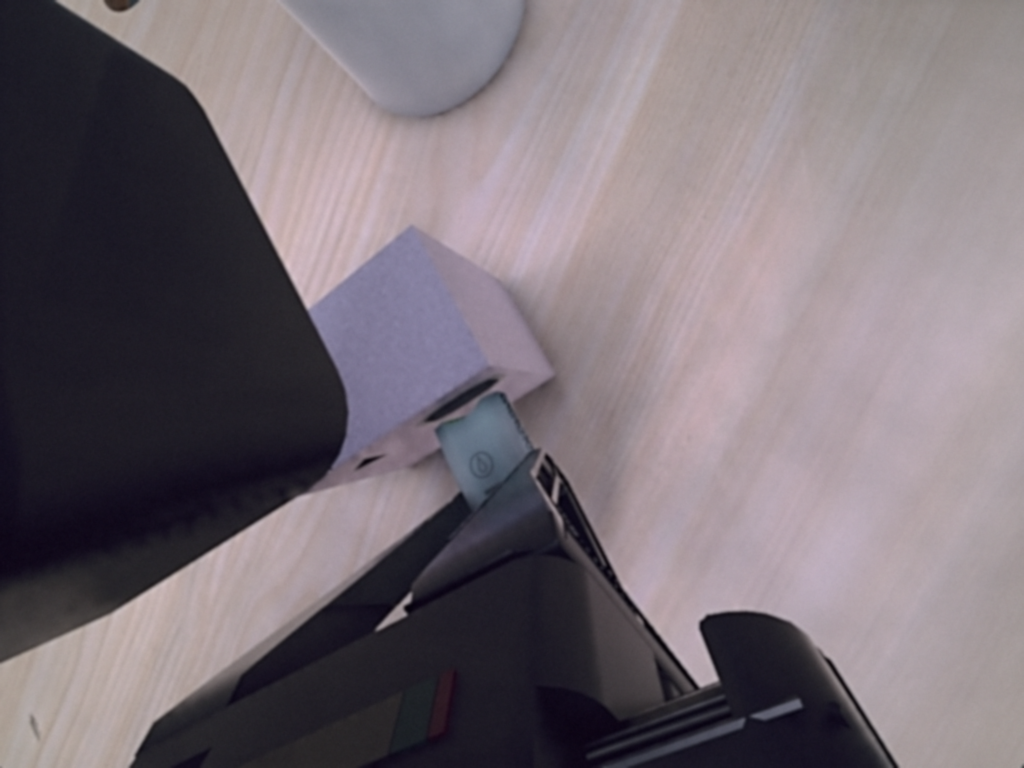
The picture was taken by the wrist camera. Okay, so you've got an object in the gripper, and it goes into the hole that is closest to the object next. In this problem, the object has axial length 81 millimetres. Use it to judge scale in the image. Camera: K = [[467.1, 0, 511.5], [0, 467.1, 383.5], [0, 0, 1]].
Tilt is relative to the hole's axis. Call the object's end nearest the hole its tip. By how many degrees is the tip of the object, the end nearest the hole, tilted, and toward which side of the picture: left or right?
2° to the right
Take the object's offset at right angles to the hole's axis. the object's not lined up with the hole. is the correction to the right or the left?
to the left
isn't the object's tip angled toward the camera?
no
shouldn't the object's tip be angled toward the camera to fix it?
yes
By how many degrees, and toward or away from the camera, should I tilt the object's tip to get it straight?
5 degrees, toward the camera.
